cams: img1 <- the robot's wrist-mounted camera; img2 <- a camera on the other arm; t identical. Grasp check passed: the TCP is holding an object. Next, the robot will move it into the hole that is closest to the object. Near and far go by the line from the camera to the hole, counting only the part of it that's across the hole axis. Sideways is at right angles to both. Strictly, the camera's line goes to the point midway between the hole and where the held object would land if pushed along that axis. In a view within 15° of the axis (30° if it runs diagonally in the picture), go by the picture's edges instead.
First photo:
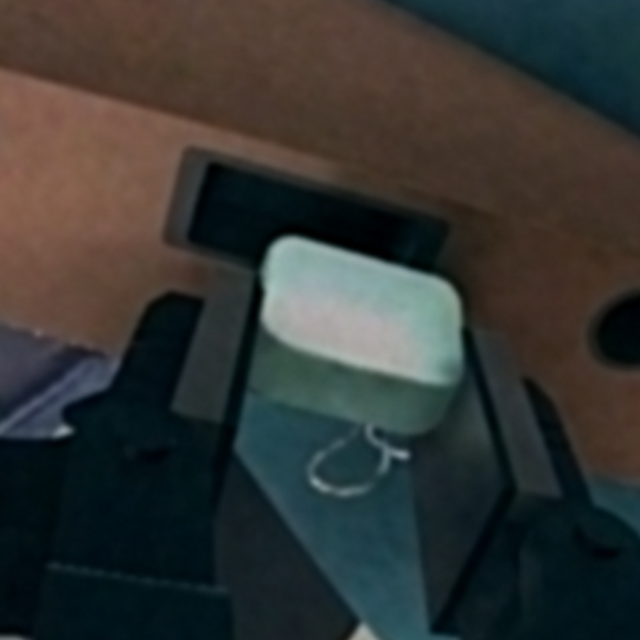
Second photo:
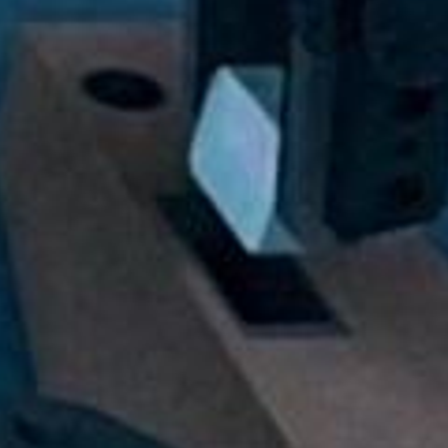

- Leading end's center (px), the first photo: (357, 284)
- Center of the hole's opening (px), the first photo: (303, 232)
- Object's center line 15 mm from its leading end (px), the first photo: (352, 354)
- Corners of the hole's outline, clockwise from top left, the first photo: (207, 159), (426, 223), (392, 299), (185, 241)
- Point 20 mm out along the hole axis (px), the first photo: (292, 324)
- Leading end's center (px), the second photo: (247, 209)
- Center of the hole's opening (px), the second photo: (245, 261)
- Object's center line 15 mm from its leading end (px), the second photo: (269, 133)
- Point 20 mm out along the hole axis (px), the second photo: (274, 156)
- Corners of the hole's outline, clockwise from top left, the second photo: (165, 206), (246, 204), (335, 322), (244, 324)
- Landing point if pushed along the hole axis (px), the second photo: (242, 227)
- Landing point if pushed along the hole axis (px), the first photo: (358, 269)
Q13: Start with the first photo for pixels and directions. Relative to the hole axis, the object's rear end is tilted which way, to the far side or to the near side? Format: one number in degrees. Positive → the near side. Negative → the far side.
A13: 1
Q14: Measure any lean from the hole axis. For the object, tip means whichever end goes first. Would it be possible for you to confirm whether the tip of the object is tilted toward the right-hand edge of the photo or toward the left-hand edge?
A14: It is tilted toward the right-hand edge.
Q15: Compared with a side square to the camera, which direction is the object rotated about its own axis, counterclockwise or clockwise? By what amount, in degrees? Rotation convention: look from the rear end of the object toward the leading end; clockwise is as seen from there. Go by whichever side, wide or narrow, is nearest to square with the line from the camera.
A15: 14° clockwise
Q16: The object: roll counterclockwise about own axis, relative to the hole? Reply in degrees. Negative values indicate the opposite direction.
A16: 1
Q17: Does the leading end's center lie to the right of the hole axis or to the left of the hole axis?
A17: Right
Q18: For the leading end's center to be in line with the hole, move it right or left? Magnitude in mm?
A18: 8 mm left
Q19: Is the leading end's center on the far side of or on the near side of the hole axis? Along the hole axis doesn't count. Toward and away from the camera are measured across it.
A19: Far side
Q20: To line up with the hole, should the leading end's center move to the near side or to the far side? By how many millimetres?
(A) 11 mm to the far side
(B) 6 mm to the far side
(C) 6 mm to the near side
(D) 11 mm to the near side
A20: C
